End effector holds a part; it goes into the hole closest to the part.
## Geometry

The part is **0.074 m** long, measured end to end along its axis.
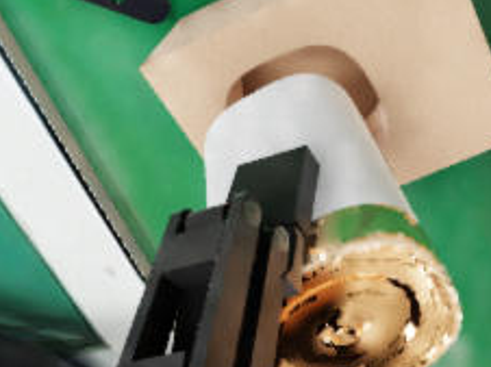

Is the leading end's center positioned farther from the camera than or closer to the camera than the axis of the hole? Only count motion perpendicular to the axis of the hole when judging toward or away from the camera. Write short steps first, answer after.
Leading end at [291, 145], hole at [307, 120]
Gap along the axis ≈ 15.0 mm
Pushed straight in, it lands at [294, 123]
Its miss has a component of 4.4 px farther from the camera
Scale that way ≈ 2.52 px/mm
Offset = 4.4 / 2.52 = 1.7 mm
Answer: farther
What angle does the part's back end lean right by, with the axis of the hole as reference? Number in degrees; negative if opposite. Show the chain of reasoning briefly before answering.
Leading end at [291, 145]
50 mm back along its center line: [324, 256]
If it were straight, that would be at [276, 252]
The difference has a component of 48.7 px right
At about 4.11 px/mm, that's 48.7 / 4.11 = 11.8 mm
Its back end leans asin(11.8 / 50) = 14° that way, so its leading end points left
Answer: 14
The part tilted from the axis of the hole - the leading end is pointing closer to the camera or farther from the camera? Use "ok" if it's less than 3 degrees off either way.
ok
